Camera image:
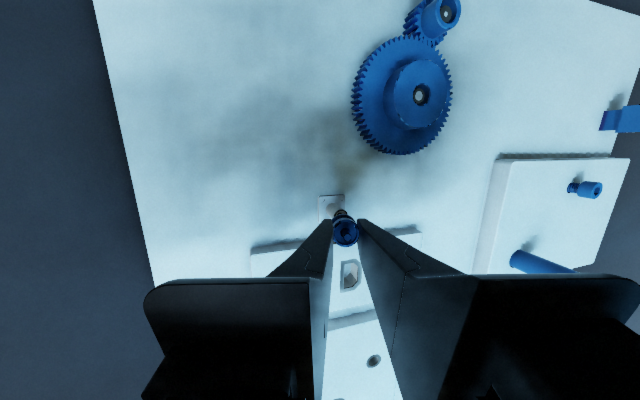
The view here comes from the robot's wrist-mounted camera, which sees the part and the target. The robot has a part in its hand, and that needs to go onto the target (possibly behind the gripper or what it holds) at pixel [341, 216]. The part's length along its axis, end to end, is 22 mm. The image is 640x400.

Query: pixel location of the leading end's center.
(342, 226)
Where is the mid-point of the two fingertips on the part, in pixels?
(341, 228)
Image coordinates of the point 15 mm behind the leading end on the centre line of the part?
(345, 233)
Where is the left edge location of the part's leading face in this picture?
(329, 227)
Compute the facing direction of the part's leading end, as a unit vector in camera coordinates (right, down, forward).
[0.01, -0.09, 1.00]
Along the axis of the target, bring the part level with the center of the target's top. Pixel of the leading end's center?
(340, 225)
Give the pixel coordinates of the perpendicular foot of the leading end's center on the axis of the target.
(342, 218)
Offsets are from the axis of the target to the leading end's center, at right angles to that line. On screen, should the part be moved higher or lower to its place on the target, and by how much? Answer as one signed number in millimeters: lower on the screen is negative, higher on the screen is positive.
+4.9 mm
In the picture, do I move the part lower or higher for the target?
Move it higher in the picture.
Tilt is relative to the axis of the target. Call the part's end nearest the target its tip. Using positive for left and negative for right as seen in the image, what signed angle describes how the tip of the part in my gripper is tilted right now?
-16.3°
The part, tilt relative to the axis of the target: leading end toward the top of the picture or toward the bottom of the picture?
down
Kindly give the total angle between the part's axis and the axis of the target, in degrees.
18.9
